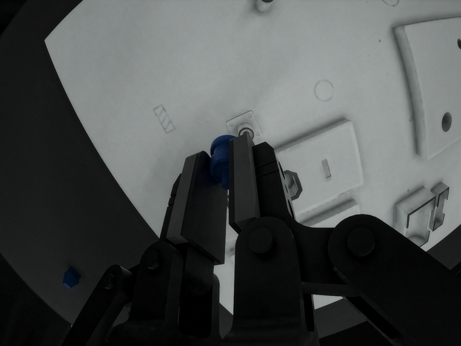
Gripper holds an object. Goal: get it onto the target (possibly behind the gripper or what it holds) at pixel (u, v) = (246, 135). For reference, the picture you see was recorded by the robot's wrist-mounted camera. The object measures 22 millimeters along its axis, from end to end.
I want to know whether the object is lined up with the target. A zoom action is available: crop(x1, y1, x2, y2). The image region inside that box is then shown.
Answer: crop(190, 120, 290, 220)
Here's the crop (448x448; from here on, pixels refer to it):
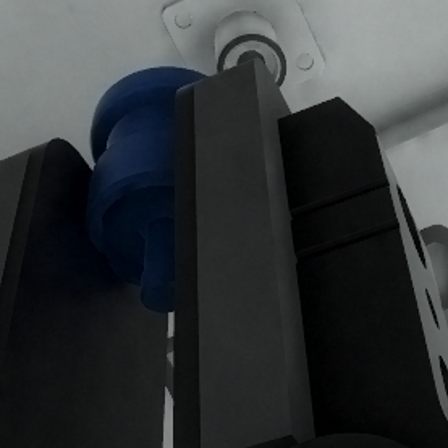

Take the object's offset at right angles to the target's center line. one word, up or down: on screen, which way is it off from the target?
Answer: up

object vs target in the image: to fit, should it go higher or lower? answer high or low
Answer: low

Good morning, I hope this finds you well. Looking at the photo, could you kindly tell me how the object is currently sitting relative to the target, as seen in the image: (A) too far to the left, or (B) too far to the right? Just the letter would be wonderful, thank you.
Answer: A

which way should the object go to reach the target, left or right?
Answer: right

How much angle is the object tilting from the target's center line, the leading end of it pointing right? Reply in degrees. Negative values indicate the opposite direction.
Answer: 0.9

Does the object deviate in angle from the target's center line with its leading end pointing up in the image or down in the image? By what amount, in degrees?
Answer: Up, 18.2°

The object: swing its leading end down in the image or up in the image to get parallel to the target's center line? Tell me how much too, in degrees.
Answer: Down, 18.2°

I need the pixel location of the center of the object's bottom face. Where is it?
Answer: (169, 128)

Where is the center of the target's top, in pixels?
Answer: (252, 68)

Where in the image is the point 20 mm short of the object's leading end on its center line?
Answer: (161, 278)

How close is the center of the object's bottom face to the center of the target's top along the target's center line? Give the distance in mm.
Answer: Unclear when looking along the axis: roughly 21 to 34 mm. A side view would settle it.

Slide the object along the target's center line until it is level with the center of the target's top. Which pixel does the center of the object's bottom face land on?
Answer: (172, 62)

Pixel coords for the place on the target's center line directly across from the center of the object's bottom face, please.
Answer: (269, 136)

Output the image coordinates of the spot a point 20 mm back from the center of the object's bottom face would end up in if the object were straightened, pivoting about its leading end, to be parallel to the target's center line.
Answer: (164, 210)

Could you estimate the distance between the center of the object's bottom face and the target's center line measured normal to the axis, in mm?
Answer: 10 mm
